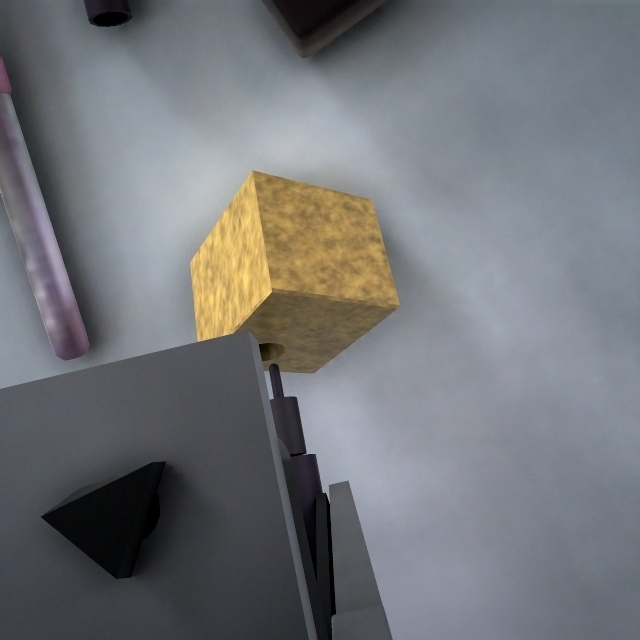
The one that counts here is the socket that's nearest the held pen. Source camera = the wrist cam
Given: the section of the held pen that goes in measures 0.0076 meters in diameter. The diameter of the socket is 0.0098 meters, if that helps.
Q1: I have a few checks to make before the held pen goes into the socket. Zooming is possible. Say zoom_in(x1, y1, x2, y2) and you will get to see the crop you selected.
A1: zoom_in(200, 310, 350, 460)
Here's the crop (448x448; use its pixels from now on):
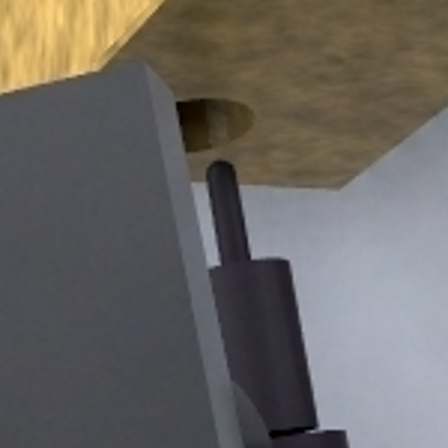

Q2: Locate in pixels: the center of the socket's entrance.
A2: (189, 127)

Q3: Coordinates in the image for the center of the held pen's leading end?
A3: (218, 160)

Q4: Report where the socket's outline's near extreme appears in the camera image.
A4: (184, 100)

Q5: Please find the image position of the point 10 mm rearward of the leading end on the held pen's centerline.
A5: (241, 295)

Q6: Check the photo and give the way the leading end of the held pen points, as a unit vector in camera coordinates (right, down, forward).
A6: [-0.19, -0.94, 0.28]

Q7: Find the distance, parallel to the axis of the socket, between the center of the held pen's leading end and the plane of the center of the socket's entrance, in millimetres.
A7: 3 mm

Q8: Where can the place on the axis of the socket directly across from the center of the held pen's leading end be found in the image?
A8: (194, 163)

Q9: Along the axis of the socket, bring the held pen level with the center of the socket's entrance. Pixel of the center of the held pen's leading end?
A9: (212, 124)

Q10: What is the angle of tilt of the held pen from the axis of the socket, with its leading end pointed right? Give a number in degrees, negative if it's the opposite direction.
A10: -1

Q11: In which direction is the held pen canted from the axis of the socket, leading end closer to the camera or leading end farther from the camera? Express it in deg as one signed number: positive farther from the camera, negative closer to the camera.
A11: -9

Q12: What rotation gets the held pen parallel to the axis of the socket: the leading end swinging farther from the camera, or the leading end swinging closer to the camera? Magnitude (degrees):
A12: 9 degrees farther
